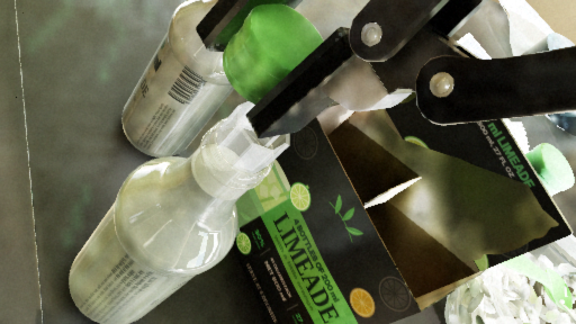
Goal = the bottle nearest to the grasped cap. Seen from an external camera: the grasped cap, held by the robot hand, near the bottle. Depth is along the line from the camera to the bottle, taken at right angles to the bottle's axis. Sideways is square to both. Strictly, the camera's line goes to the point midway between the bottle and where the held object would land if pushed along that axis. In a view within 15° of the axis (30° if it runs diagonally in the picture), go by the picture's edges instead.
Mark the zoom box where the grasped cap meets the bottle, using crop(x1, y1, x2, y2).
crop(120, 0, 330, 210)
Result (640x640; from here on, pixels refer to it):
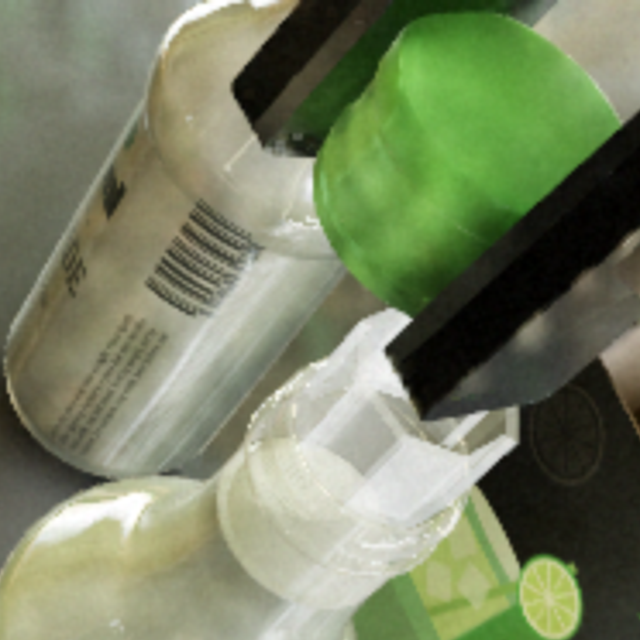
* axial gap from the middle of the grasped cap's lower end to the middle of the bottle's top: 12.7 mm
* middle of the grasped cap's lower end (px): (426, 227)
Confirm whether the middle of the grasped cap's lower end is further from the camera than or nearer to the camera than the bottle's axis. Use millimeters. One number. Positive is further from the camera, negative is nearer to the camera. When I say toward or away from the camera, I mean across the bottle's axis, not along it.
+1.7
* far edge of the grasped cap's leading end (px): (481, 171)
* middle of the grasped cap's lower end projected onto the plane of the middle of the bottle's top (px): (365, 300)
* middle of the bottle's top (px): (440, 382)
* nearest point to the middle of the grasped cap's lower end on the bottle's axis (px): (506, 314)
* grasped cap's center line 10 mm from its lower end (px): (480, 162)
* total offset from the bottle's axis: 11.4 mm
